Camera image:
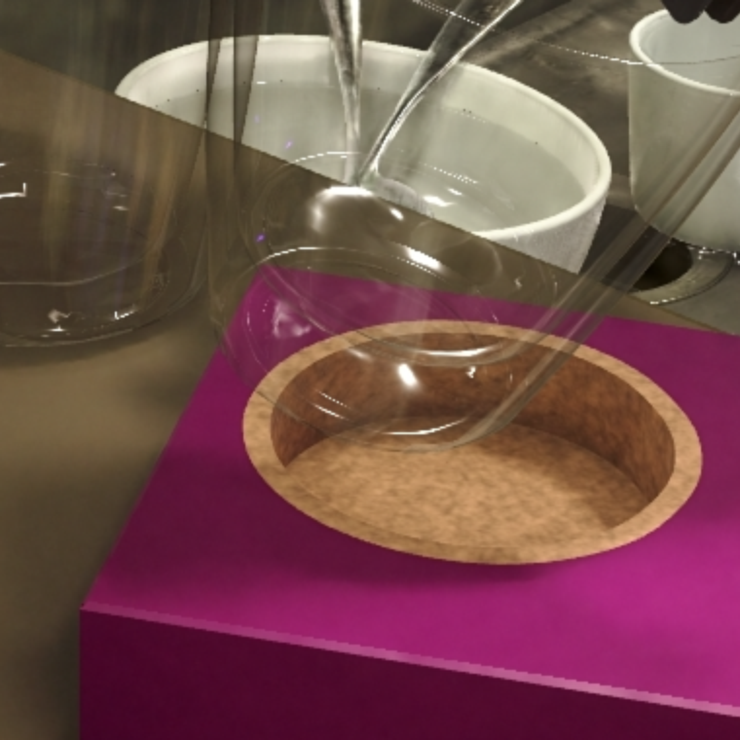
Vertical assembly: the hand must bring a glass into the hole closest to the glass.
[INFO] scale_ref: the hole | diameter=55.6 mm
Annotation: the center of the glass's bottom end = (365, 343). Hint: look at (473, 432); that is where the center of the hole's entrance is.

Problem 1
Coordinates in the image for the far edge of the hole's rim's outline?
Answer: (477, 333)
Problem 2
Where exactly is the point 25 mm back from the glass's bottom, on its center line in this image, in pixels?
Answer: (418, 207)
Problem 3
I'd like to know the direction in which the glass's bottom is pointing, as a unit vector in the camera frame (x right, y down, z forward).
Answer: [-0.32, 0.71, 0.63]
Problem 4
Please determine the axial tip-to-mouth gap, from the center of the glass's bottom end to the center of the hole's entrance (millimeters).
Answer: 6
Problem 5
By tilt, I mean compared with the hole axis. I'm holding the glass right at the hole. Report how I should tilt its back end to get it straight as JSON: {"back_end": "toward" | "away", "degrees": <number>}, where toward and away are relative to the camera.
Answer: {"back_end": "away", "degrees": 11}
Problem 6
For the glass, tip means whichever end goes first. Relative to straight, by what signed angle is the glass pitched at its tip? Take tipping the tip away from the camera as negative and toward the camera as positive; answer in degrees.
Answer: -11°
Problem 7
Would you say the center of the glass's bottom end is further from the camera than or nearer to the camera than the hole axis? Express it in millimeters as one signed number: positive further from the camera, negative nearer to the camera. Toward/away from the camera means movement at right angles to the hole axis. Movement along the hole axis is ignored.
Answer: +12
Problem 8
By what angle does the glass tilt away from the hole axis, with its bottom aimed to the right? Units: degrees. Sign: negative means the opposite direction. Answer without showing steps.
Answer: -14
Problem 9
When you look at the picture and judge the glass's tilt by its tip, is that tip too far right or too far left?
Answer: The tip is too far left.
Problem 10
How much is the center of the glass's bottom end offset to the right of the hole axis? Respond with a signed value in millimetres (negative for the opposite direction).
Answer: -16
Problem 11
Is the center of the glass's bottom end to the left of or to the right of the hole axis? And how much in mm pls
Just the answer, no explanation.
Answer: 16 mm left
